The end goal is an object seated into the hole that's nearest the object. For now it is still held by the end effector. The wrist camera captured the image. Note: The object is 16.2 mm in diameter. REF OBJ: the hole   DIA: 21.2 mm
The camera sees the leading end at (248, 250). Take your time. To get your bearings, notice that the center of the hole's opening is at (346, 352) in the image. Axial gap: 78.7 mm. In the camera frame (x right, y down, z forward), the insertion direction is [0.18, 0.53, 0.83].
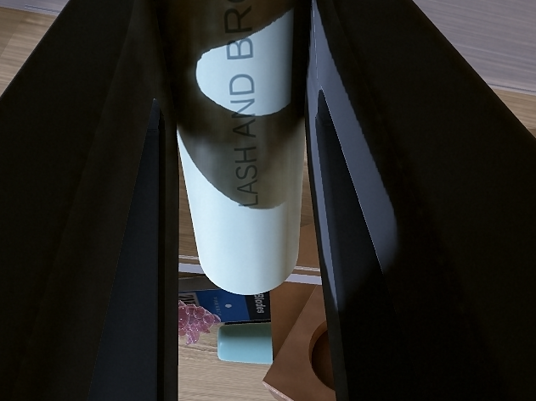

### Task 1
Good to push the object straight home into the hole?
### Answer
Not yet. Tilt the object's tail end 8° to the left and 8° toward the bottom of the picture, pivoting on its leading end. Move the object 14.4 mm to the right. Then slide it straight in.
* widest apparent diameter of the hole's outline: 81 px
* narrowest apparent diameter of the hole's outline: 75 px
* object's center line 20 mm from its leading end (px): (243, 174)
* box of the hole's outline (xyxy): [308, 314, 386, 393]
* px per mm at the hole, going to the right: 3.6
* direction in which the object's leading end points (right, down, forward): [0.04, 0.65, 0.76]
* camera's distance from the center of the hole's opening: 16.6 cm
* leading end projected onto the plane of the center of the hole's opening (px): (295, 358)
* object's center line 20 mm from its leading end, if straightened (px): (223, 192)
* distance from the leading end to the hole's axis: 14.5 mm
